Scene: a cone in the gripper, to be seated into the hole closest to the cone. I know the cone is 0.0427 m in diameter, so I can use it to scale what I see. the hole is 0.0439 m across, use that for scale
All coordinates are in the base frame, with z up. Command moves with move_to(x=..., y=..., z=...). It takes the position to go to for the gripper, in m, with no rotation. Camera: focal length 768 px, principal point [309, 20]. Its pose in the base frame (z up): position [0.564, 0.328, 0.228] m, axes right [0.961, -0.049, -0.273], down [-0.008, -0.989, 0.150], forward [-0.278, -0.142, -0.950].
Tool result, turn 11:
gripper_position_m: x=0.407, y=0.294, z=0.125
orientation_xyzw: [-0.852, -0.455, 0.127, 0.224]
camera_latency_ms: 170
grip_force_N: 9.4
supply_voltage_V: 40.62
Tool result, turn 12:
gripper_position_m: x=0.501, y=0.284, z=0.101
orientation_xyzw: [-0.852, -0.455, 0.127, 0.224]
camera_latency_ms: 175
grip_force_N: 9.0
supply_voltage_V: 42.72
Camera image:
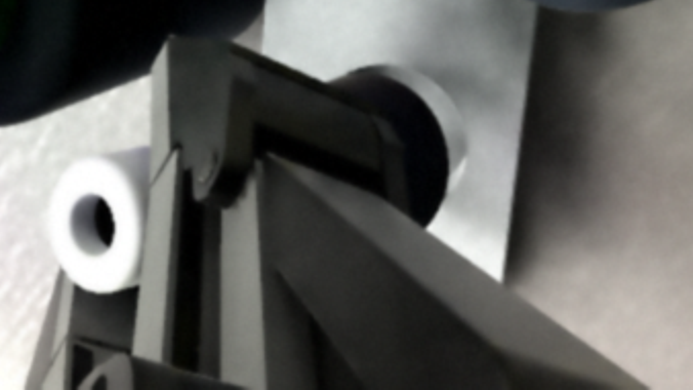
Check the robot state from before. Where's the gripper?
x=0.501, y=0.284, z=0.101

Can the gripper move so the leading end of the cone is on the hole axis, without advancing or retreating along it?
move_to(x=0.501, y=0.281, z=0.101)

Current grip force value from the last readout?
9.0 N

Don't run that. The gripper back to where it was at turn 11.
move_to(x=0.407, y=0.294, z=0.125)

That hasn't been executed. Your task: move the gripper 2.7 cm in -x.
move_to(x=0.474, y=0.284, z=0.101)
